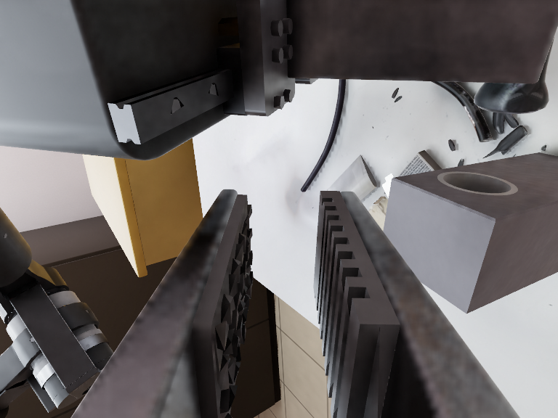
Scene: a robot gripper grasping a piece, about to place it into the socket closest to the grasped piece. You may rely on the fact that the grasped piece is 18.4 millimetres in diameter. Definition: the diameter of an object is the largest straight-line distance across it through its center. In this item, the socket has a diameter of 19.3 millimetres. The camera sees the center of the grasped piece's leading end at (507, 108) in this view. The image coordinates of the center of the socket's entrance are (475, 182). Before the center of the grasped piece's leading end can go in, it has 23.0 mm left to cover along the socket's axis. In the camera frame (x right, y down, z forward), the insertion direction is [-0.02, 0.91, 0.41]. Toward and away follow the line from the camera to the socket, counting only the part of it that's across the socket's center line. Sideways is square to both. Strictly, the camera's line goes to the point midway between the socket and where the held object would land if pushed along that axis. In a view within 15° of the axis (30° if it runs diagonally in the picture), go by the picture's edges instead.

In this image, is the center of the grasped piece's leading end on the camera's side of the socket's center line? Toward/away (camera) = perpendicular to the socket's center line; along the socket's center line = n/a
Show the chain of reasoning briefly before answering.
Leading end at (507, 108), socket at (475, 182)
Gap along the axis ≈ 23.0 mm
Pushed straight in, it lands at (486, 181)
Its miss has a component of 2.7 px away from the camera
Scale that way ≈ 0.87 px/mm
Offset = 2.7 / 0.87 = 3.1 mm
Answer: No
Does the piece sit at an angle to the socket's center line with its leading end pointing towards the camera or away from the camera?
Away
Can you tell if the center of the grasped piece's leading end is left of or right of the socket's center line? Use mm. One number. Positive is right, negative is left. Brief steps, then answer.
Leading end at (507, 108), socket at (475, 182)
Gap along the axis ≈ 23.0 mm
Pushed straight in, it lands at (486, 181)
Its miss has a component of 10.1 px right
Scale that way ≈ 3.56 px/mm
Offset = 10.1 / 3.56 = 2.8 mm
Answer: 2.8
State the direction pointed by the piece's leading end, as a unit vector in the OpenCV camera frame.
[0.08, 0.86, 0.50]
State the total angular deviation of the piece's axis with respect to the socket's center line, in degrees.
8
